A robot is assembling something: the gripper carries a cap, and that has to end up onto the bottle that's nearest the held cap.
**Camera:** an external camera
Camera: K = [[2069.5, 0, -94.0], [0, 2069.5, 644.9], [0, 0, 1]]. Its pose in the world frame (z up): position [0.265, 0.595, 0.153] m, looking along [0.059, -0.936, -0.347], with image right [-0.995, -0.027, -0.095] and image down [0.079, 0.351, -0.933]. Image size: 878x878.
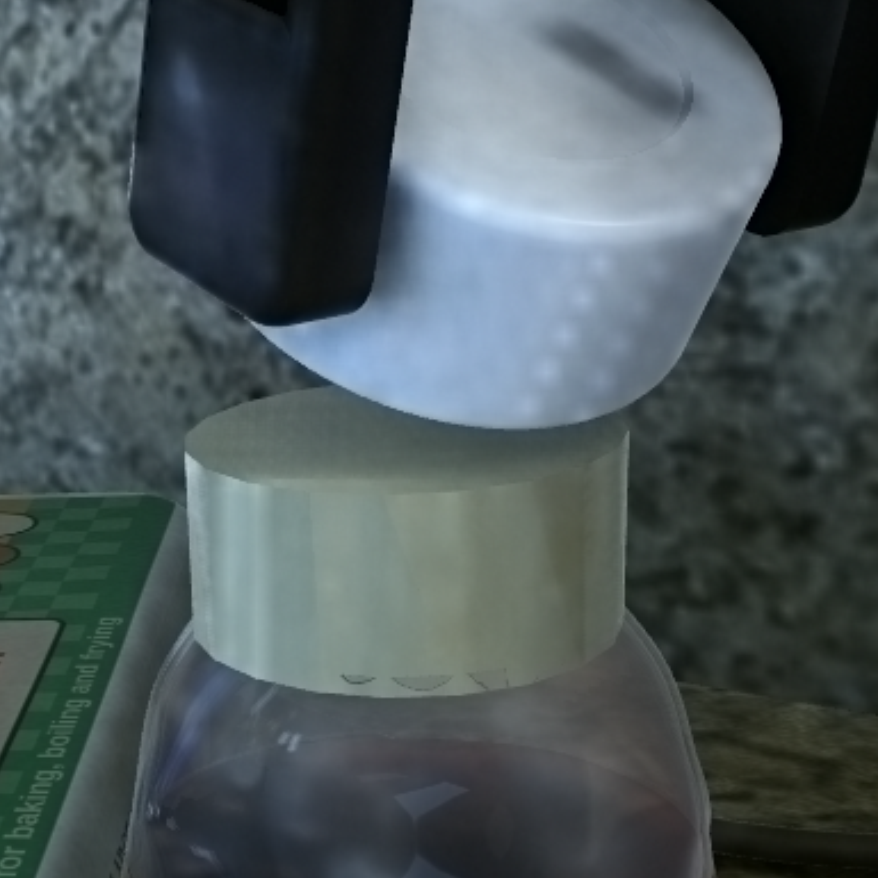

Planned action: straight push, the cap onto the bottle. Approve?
No. Tilt the cap's back end 19° left and 29° farther from the camera, pivoting on its lower end. Shift the cap 3.3 mm left and 2.4 mm closer to the camera. Then guide it straight on.
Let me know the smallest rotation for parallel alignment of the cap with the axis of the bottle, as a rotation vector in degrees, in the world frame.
[31, 14, 0]
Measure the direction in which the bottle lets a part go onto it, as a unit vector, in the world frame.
[0.00, 0.00, -1.00]
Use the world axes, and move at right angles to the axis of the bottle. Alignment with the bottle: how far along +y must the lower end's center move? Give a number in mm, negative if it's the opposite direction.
1.7
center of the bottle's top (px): (399, 431)
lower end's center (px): (439, 245)
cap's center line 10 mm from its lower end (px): (482, 146)
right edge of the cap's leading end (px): (689, 296)
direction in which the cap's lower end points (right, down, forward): [-0.13, 0.61, 0.78]
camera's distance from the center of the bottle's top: 17.5 cm
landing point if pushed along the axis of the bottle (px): (440, 422)
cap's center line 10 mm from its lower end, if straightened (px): (439, 118)
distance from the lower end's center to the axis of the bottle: 4.1 mm
